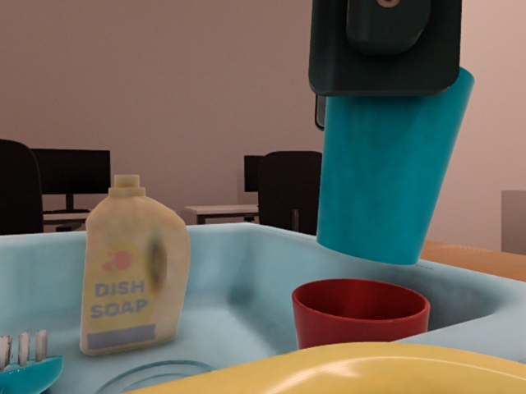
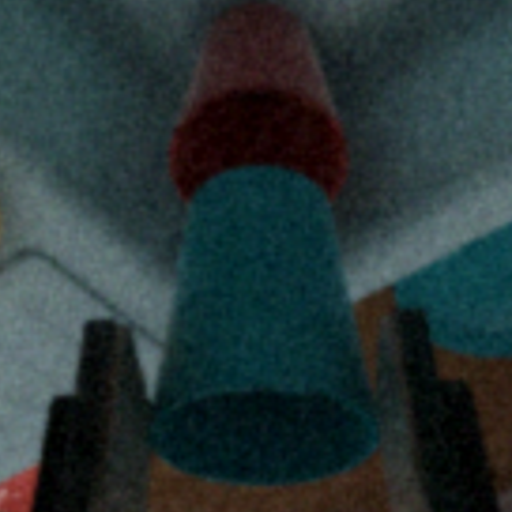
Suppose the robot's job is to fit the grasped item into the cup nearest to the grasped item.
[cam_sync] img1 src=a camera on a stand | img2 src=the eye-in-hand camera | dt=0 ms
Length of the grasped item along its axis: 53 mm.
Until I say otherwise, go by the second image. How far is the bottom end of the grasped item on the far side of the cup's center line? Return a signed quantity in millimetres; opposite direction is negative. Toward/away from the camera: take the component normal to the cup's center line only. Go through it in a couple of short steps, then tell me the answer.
The second image: leading end at [258, 213], cup at [258, 165]
The first image: leading end at [364, 250], cup at [356, 295]
Let g be the gap along the axis, d the offset away from the second image's camera, and s the offset to the right in the second image
s ≈ 0.1 mm
In the second image it looks 10.6 mm out along the axis: 0.59 g + 0.81 d = 10.6
In the first image it looks 14.0 mm out along the axis: 0.95 g + 0.01 d + 0.3 s = 14.0
Solving: g = 14.7 mm, d = 2.4 mm
Final answer: 2.4

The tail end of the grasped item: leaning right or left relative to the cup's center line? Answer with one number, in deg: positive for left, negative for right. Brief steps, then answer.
Leading end at [258, 213]
50 mm back along its center line: [262, 424]
If it were straight, that would be at [261, 397]
The difference has a component of 1.5 px right
At about 5.66 px/mm, that's 1.5 / 5.66 = 0.3 mm
Its tail end leans asin(0.3 / 50) = 0° that way
Final answer: 0

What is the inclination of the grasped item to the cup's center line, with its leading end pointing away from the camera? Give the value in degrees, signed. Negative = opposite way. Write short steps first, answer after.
Leading end at [258, 213]
50 mm back along its center line: [262, 424]
If it were straight, that would be at [261, 397]
The difference has a component of 30.9 px away from the camera
At about 3.45 px/mm, that's 30.9 / 3.45 = 9.0 mm
Its tail end leans asin(9.0 / 50) = 10° that way, so its leading end points towards the camera
Final answer: -10
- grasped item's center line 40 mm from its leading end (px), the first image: [388, 124]
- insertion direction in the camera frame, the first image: [0.01, 1.00, 0.02]
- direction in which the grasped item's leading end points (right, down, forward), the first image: [-0.16, 0.98, 0.05]
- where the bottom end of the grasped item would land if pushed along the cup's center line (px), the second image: [258, 174]
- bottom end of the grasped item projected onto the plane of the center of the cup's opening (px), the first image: [365, 296]

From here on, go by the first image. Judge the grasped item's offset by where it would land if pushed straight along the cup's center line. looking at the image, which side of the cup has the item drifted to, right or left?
right
